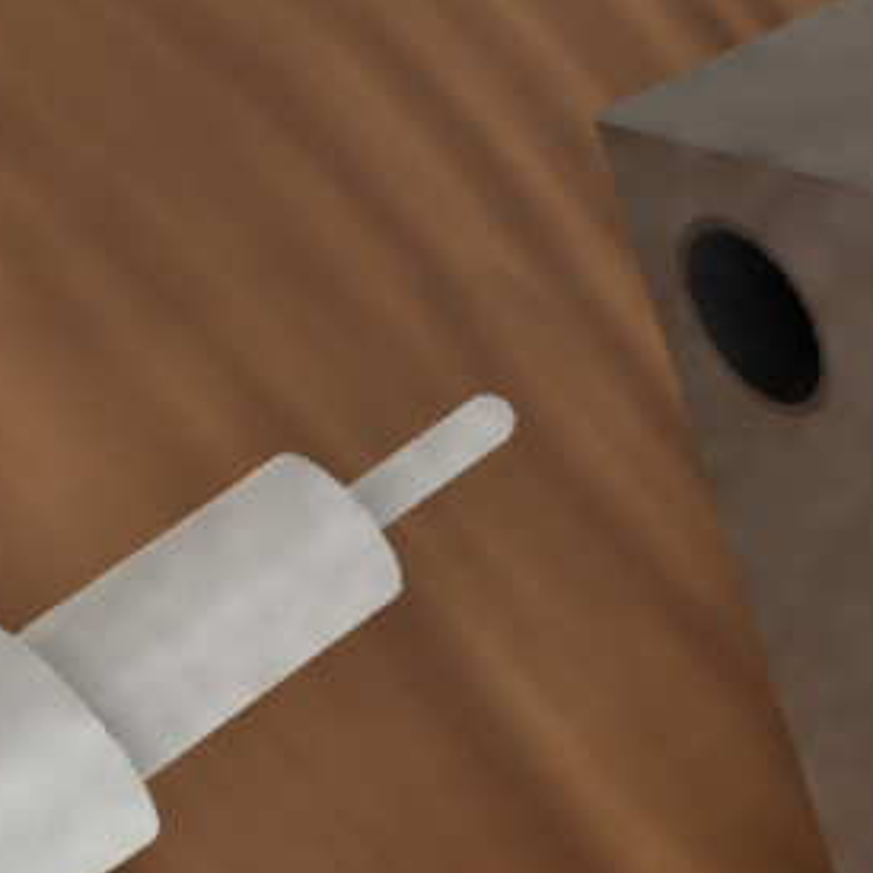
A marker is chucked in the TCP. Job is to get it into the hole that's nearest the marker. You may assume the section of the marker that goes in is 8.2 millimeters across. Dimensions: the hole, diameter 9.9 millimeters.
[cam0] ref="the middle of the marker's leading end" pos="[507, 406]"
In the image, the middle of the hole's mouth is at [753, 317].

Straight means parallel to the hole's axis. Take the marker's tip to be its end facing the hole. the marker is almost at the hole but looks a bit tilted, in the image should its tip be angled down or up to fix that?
its tip should be angled down.
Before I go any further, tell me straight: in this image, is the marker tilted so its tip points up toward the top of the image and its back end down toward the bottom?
Yes
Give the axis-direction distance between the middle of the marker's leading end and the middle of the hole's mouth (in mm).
12.2 mm
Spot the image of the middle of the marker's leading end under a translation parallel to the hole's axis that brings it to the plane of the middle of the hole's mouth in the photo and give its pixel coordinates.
[707, 300]
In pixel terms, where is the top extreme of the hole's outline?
[701, 231]
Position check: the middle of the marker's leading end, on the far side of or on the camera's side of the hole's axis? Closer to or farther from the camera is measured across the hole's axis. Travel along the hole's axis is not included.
Far side
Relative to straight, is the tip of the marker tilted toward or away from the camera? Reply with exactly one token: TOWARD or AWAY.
TOWARD
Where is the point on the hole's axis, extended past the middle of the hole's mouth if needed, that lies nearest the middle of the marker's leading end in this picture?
[553, 425]
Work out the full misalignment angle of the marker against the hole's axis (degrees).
7°
